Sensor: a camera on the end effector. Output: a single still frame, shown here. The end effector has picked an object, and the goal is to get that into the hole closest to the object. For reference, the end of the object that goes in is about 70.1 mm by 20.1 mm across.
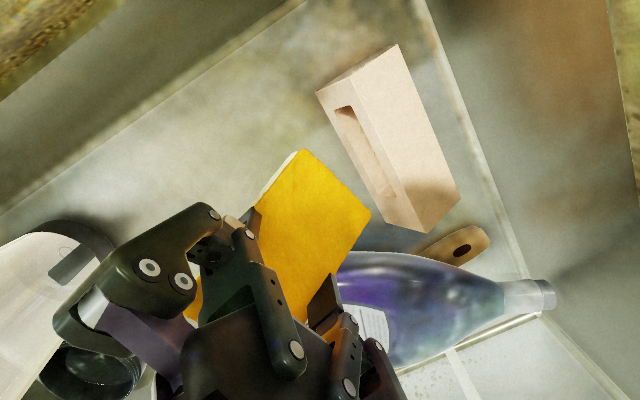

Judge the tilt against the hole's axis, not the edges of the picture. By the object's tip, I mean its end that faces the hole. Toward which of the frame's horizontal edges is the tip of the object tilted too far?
Toward the top edge

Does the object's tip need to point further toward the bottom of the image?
Yes

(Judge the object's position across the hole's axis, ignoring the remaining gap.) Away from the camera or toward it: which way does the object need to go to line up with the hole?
toward

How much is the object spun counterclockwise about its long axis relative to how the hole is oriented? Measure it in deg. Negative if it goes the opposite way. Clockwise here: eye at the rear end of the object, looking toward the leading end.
5

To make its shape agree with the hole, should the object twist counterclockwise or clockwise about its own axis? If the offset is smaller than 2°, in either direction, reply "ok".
clockwise

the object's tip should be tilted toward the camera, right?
yes

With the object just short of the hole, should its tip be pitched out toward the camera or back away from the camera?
Out toward the camera
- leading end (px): (335, 182)
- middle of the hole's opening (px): (365, 154)
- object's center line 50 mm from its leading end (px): (293, 241)
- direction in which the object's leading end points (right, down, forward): [0.55, -0.77, 0.33]
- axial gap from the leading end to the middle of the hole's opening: 25.6 mm
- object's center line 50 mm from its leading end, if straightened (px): (278, 227)
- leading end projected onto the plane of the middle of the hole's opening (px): (360, 161)
